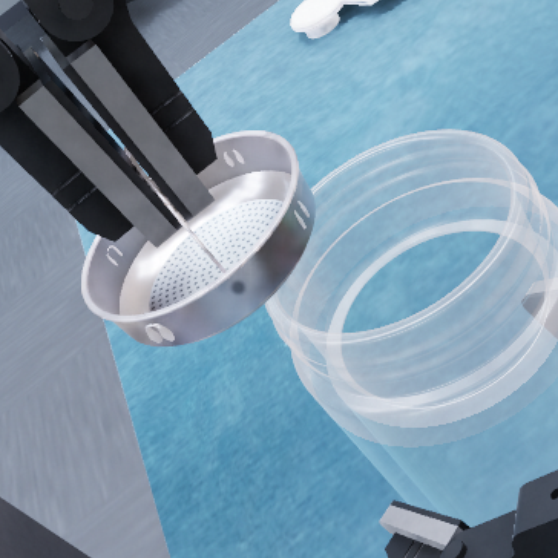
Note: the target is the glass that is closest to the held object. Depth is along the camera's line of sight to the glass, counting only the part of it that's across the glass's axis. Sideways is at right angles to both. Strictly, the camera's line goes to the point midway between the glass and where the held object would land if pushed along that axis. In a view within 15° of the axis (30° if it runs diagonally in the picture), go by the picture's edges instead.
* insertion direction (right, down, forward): [0.49, 0.65, 0.58]
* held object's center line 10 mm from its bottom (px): (197, 233)
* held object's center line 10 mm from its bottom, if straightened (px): (197, 233)
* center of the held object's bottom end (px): (224, 265)
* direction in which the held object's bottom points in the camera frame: [0.48, 0.65, 0.59]
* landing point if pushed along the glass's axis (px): (256, 303)
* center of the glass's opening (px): (382, 226)
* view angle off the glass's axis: 53°
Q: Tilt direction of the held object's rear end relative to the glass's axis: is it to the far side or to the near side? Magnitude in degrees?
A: near side, 1°
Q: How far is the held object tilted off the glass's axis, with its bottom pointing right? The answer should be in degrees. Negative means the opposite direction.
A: 0
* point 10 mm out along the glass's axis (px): (362, 193)
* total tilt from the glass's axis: 1°
